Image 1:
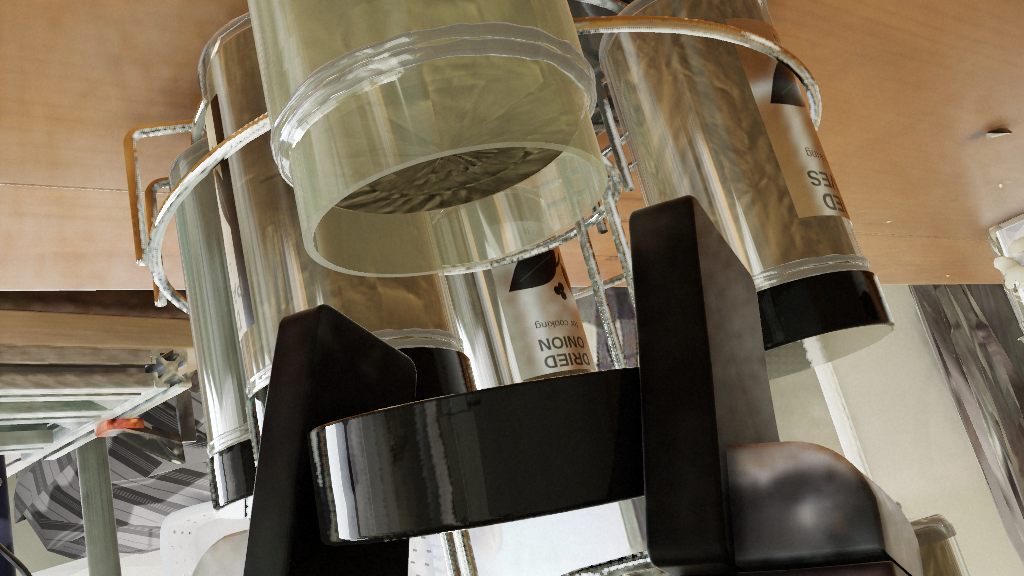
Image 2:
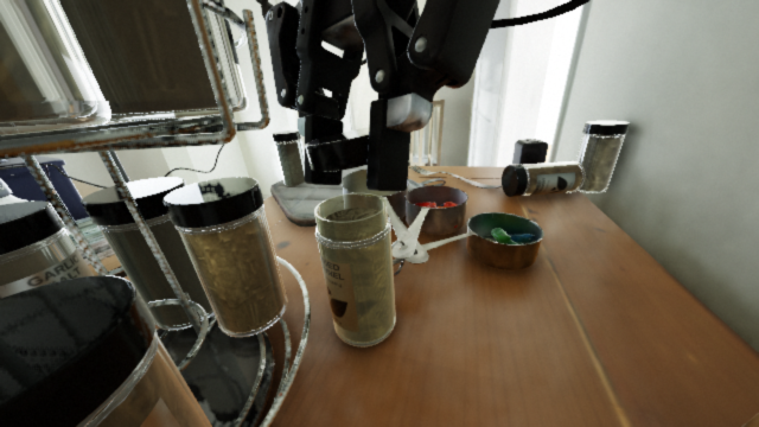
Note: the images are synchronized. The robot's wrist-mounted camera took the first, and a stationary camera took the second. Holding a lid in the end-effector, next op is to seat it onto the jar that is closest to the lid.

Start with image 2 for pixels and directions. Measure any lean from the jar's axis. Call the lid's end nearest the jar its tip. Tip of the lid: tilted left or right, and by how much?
Right by 6.8°
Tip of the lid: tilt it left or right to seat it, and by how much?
Left by 6.8°
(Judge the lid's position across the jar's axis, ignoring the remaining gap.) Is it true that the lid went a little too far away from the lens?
Yes
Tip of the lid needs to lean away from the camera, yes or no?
Yes
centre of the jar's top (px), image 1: (458, 218)
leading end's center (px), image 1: (502, 402)
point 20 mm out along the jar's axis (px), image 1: (494, 364)
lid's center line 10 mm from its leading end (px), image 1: (517, 488)
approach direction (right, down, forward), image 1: [-0.24, -0.93, 0.29]
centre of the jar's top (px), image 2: (350, 205)
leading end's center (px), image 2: (354, 158)
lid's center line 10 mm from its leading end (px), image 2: (349, 139)
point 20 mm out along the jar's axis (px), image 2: (346, 171)
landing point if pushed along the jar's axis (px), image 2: (359, 204)
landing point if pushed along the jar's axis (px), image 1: (454, 203)
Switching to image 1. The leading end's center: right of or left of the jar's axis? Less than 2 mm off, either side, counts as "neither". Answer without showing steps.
neither
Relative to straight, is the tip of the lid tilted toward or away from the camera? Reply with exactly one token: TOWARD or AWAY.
TOWARD
